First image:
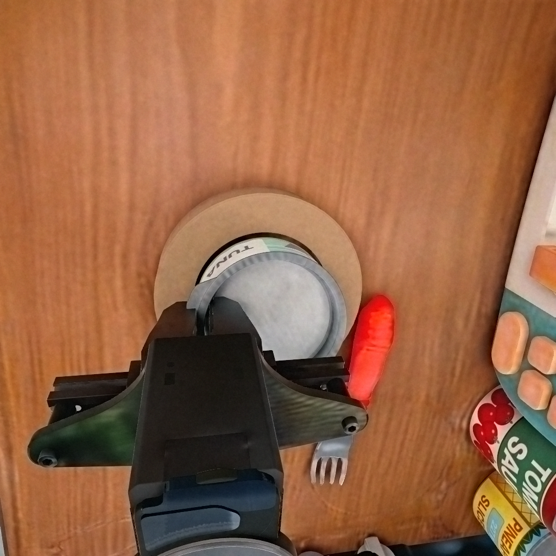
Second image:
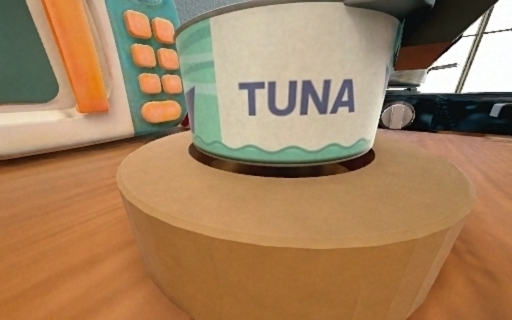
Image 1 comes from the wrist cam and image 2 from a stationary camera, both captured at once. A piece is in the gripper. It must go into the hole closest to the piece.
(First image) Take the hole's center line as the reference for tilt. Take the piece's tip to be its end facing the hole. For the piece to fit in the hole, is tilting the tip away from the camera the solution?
No
